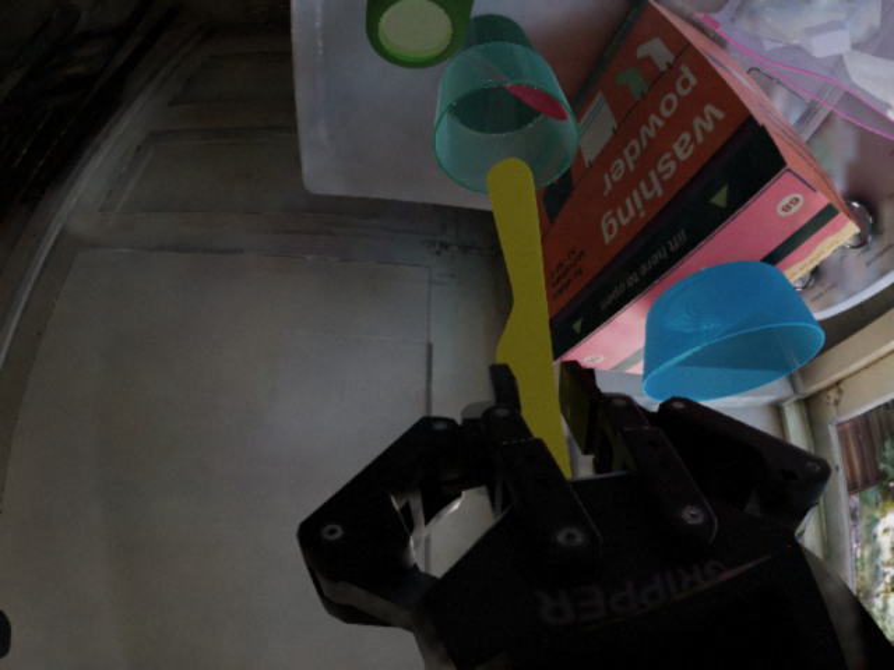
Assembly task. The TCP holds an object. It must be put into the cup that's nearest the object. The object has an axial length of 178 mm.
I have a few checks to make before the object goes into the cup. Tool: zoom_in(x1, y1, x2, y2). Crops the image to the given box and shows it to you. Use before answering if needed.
zoom_in(310, 20, 610, 320)
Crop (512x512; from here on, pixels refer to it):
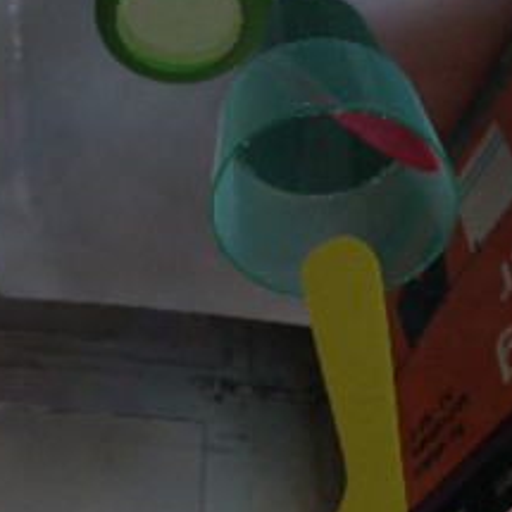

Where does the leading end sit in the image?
(339,237)

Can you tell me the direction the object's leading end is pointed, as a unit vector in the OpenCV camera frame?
[-0.02, -0.91, 0.41]

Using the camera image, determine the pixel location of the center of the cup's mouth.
(335,212)

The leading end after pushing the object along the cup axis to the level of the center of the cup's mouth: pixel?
(335,212)

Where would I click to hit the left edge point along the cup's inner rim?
(217,231)

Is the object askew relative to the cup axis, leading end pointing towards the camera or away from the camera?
towards

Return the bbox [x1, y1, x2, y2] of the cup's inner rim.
[214, 109, 453, 297]

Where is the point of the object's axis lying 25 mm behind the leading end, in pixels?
(348,291)
